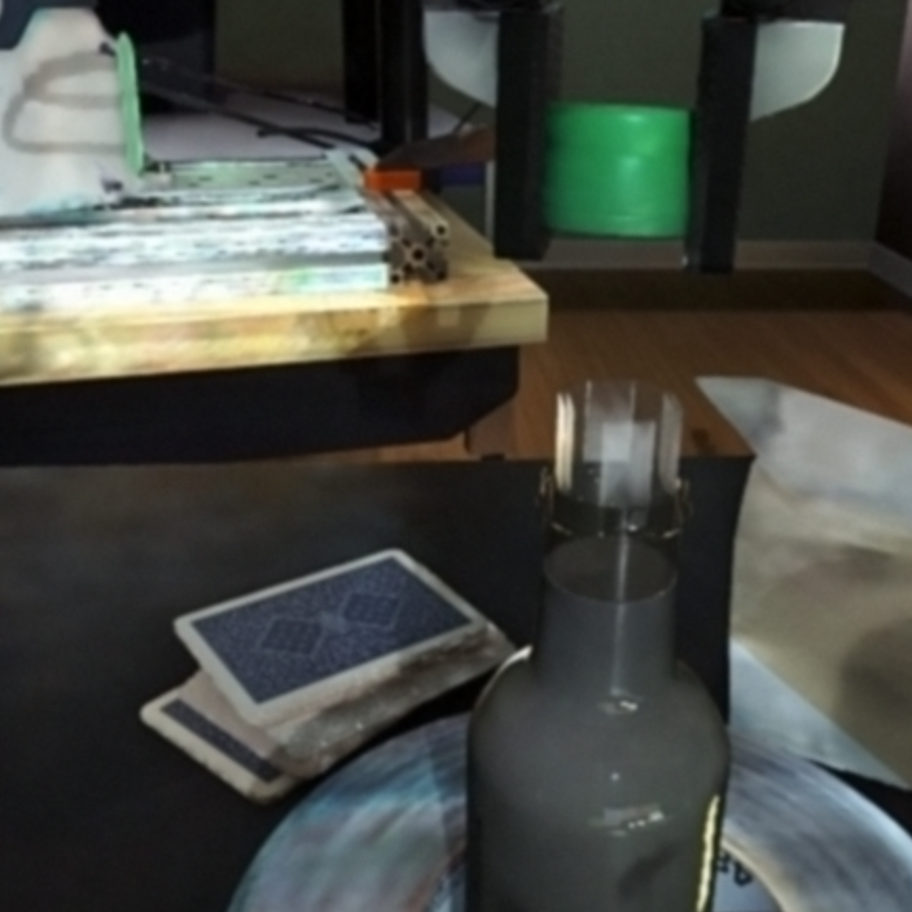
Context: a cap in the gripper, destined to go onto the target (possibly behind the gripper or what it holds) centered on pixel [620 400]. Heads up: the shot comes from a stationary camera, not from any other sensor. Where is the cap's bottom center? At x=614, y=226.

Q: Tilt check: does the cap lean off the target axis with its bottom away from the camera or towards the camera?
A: Towards
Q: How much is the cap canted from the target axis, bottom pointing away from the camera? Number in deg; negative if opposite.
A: -6
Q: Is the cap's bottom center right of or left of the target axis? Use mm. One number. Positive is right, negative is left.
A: -2.6
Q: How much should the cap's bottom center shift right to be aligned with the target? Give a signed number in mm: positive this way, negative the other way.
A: 2.6
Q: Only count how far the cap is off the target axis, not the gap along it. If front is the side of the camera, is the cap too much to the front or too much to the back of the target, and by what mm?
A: Too much to the back, 6.1 mm.
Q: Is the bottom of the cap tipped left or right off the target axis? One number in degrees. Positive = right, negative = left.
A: -1
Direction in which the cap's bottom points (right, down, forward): [-0.05, 0.97, 0.25]
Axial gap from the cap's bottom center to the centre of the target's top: 27.2 mm
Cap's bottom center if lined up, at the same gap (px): x=630, y=236
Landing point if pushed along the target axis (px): x=604, y=386
